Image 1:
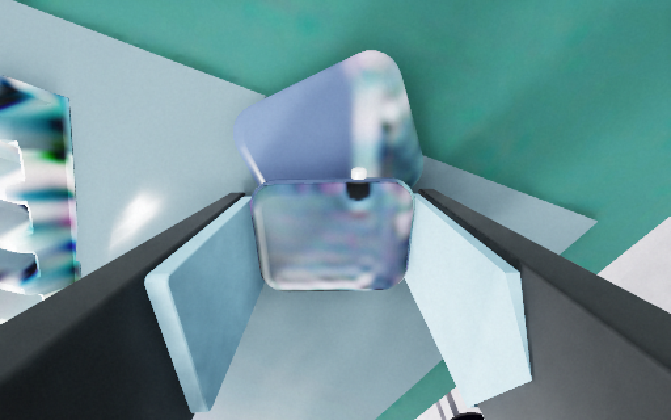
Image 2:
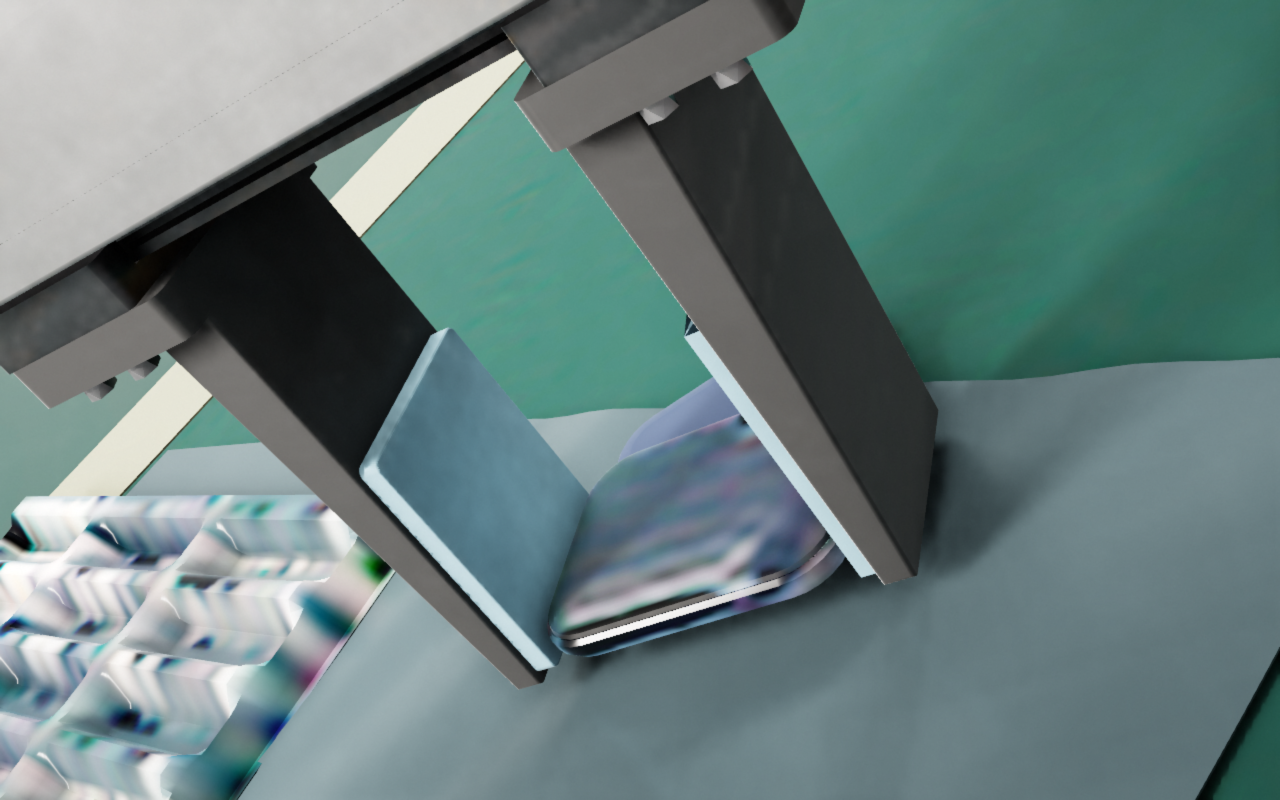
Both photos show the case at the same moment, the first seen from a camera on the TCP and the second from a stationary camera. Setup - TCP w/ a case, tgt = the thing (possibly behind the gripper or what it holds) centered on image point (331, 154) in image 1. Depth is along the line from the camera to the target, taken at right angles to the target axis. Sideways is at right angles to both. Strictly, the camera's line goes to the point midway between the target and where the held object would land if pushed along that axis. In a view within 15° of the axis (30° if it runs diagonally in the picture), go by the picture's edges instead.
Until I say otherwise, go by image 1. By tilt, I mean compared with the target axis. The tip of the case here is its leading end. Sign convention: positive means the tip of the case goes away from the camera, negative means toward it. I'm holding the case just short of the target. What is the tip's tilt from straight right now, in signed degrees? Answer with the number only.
2

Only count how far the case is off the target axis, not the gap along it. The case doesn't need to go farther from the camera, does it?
No, it doesn't.
